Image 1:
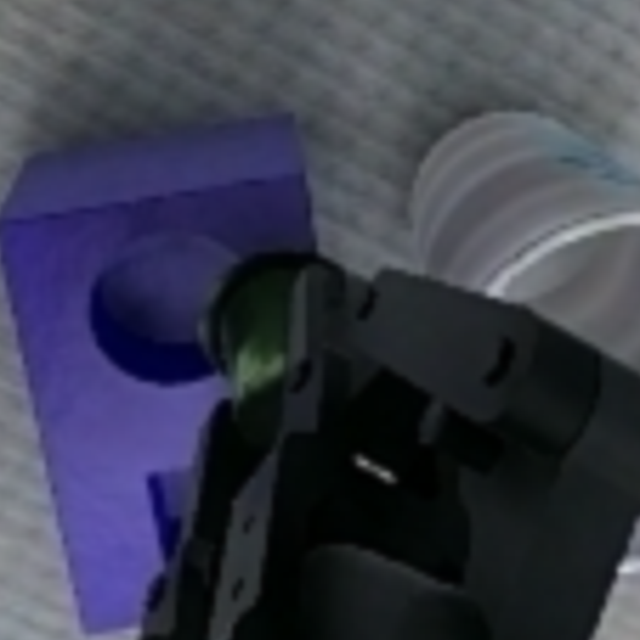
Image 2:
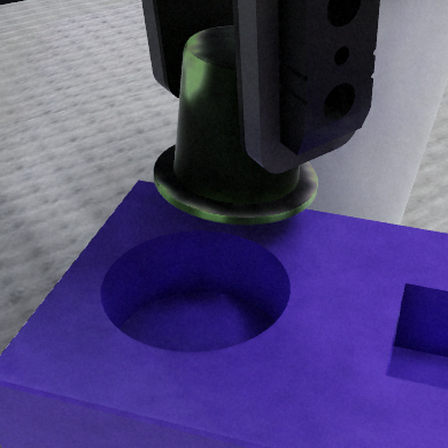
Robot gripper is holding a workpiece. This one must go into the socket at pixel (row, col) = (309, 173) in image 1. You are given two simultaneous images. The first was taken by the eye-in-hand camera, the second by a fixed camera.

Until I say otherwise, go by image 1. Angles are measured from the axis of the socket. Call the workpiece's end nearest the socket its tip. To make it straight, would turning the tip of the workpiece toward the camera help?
No
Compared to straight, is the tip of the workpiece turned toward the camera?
Yes
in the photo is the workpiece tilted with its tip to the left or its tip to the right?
left
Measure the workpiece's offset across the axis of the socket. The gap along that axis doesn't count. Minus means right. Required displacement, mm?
23.2 mm
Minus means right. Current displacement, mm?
-23.2 mm
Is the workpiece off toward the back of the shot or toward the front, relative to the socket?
Toward the front
